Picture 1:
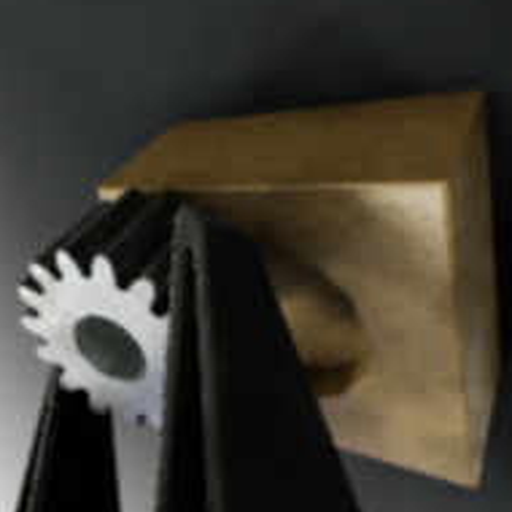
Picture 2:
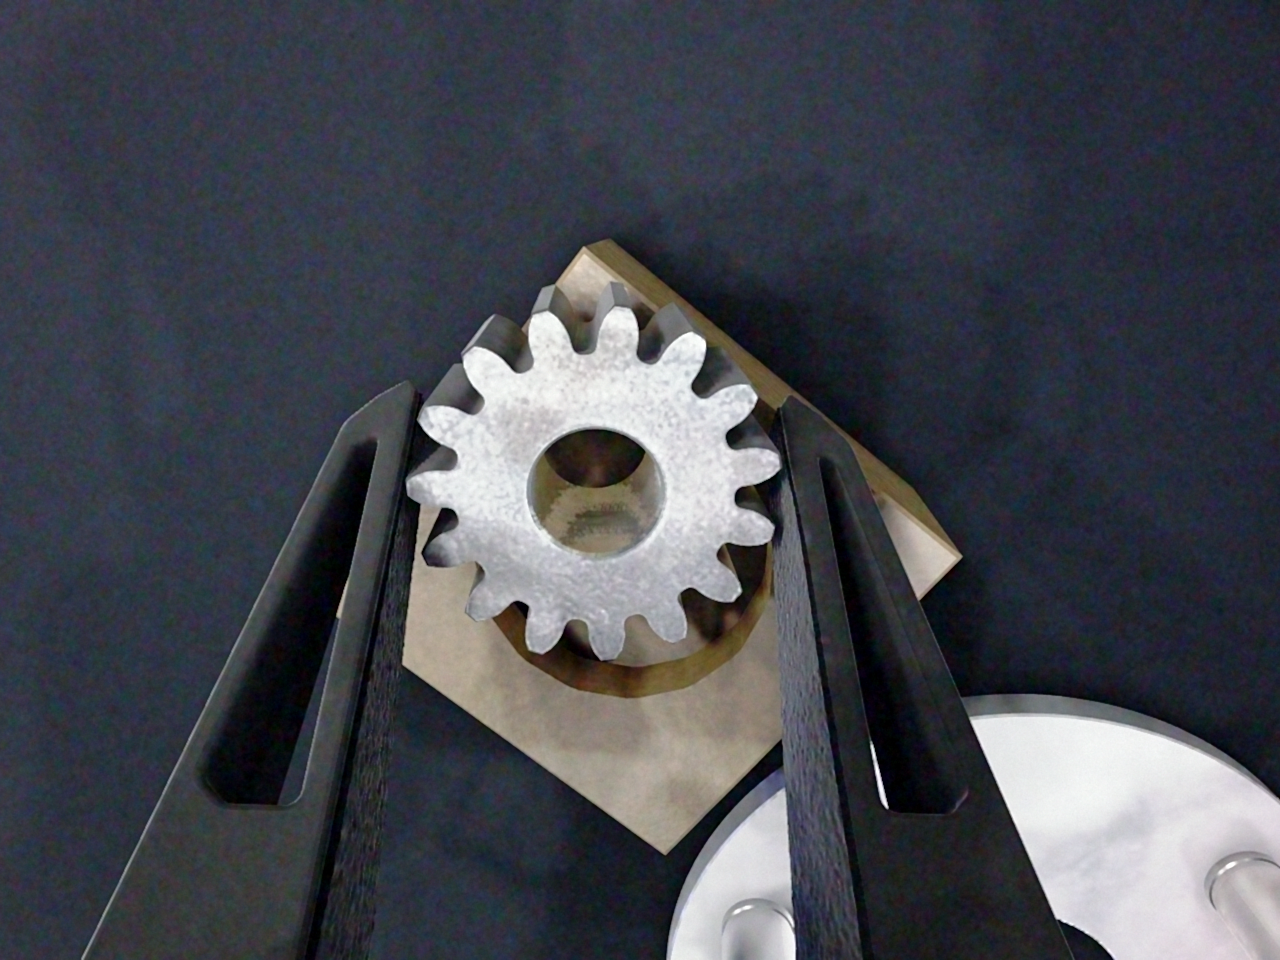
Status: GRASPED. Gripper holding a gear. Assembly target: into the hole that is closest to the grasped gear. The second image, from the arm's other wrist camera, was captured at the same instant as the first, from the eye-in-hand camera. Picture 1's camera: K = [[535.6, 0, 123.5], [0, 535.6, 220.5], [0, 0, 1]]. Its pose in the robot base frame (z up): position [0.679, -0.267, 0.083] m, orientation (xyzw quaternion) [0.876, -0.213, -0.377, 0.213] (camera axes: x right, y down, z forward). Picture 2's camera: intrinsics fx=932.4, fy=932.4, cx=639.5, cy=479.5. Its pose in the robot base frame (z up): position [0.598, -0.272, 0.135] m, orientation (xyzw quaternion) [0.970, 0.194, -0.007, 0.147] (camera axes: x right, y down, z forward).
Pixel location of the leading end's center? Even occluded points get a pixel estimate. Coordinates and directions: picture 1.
(169, 273)

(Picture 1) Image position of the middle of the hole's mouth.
(258, 321)

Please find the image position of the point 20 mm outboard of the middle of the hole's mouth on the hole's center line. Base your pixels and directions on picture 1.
(215, 390)

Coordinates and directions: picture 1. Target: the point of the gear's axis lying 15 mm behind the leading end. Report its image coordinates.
(135, 316)

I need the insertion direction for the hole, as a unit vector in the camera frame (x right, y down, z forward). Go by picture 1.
[0.57, -0.53, 0.62]

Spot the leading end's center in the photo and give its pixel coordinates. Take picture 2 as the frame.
(594, 436)

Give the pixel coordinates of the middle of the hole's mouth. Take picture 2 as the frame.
(622, 564)

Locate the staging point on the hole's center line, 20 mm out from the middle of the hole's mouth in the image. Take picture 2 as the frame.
(608, 622)

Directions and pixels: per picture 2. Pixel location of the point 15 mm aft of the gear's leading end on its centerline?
(595, 467)

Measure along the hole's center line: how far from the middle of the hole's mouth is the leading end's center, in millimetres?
4 mm

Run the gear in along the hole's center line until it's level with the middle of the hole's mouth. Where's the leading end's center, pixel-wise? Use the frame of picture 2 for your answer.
(598, 429)

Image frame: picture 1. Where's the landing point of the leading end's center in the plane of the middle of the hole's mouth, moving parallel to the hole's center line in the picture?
(180, 262)

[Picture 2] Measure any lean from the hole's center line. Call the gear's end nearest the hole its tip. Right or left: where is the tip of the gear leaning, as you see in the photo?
left

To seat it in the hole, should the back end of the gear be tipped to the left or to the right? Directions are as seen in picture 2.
left

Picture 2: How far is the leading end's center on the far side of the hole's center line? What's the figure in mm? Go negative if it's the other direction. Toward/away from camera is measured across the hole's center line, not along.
-18

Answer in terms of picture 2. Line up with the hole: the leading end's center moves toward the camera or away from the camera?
Away

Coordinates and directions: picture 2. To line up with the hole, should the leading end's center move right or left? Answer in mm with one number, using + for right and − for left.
10

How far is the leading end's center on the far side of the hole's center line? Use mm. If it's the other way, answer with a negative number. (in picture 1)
0
